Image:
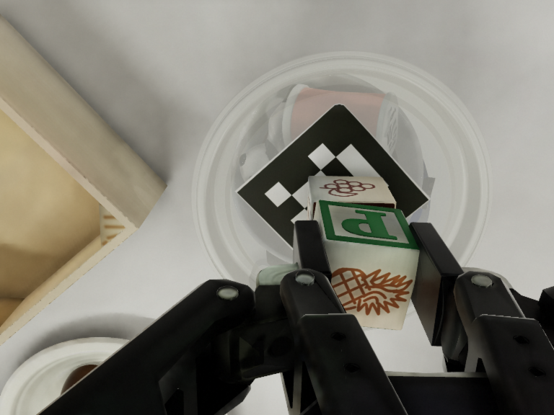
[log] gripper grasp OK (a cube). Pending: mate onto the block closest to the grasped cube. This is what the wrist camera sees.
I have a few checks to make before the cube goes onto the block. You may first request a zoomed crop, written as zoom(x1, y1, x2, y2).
zoom(280, 170, 430, 320)
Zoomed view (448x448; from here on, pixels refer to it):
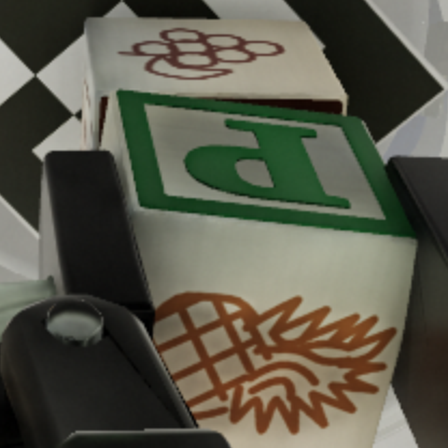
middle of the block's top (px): (214, 209)
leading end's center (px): (213, 213)
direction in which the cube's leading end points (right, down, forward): [-0.01, -0.41, 0.91]
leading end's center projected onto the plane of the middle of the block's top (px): (211, 205)
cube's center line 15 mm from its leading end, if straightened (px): (229, 271)
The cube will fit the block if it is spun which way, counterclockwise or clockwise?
counterclockwise
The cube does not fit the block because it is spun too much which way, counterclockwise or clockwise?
clockwise
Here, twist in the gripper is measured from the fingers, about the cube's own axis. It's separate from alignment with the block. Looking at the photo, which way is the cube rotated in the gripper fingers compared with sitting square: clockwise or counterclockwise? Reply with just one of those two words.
clockwise
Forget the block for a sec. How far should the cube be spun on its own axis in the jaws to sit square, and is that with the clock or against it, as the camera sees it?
6 degrees against the clock
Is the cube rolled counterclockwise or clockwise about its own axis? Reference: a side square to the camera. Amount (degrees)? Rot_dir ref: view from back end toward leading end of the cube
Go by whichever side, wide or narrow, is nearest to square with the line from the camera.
25° clockwise
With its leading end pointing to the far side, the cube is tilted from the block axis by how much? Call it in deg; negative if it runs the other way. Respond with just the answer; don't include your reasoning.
-4
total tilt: 4°
